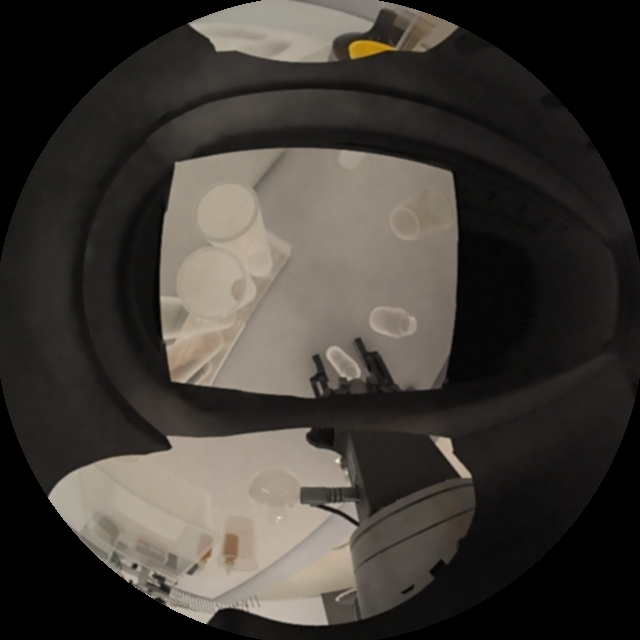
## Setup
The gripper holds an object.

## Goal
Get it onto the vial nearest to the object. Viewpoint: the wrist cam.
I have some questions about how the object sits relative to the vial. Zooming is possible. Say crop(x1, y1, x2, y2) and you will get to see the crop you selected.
crop(300, 320, 400, 420)
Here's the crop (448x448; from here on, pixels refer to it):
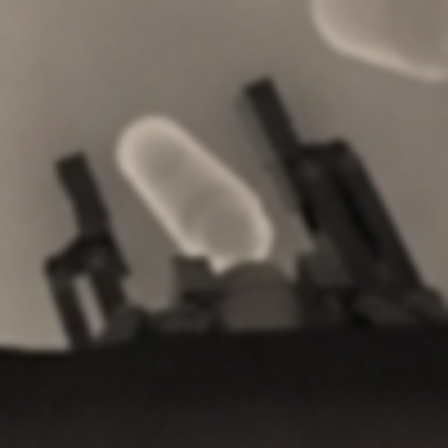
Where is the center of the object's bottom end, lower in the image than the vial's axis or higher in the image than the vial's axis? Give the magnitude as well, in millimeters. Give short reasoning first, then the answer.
Leading end at [248, 301], vial at [237, 242]
Gap along the axis ≈ 3.0 mm
Pushed straight on, it lands at [243, 296]
Its miss has a component of 54.9 px down in the image
Scale that way ≈ 4.31 px/mm
Offset = 54.9 / 4.31 = 12.7 mm
=> 12.7 mm lower
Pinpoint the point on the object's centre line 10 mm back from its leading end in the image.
[256, 322]
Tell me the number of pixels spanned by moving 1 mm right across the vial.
4.5
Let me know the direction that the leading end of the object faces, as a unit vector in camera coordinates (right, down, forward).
[-0.04, -0.15, 0.99]
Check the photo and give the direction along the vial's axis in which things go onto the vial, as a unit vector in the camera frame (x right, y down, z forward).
[-0.17, -0.10, 0.98]
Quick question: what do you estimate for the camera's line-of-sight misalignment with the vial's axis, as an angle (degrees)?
27
